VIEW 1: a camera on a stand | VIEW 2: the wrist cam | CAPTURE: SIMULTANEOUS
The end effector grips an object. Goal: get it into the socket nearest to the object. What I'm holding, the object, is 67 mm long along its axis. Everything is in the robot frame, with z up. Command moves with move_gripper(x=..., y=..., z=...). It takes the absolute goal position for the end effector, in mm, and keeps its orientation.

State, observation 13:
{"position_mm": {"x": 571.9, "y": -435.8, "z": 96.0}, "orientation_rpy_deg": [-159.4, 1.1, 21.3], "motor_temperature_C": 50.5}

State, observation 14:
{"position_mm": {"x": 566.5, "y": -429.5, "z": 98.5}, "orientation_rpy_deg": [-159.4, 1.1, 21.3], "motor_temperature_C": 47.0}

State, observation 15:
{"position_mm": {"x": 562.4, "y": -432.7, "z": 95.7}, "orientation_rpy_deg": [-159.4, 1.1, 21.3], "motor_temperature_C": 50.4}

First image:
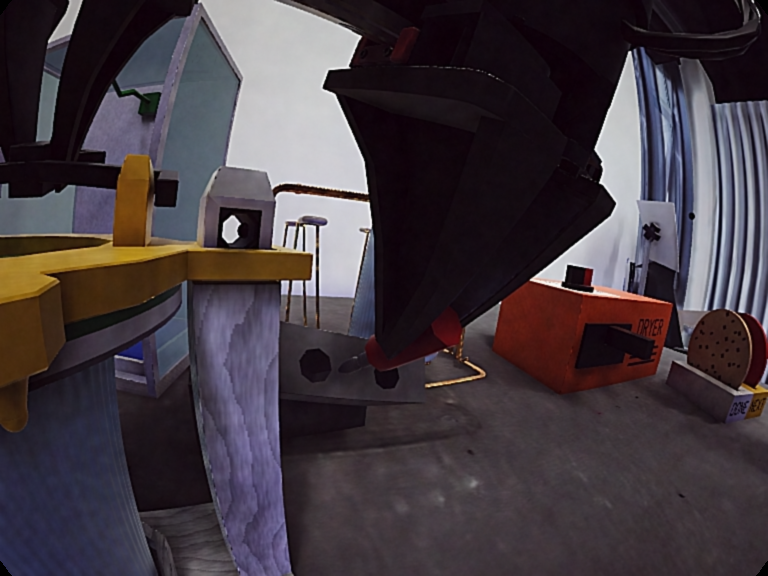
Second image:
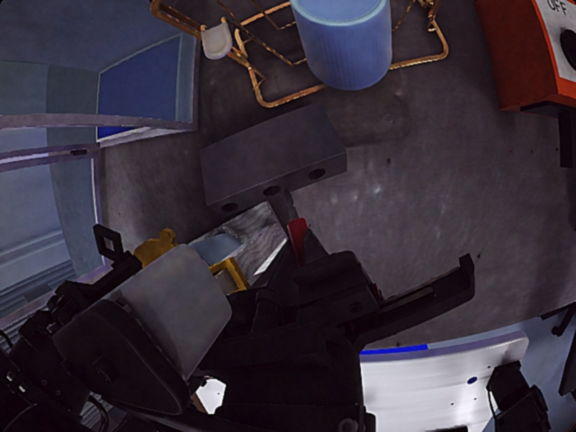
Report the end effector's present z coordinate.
95.7
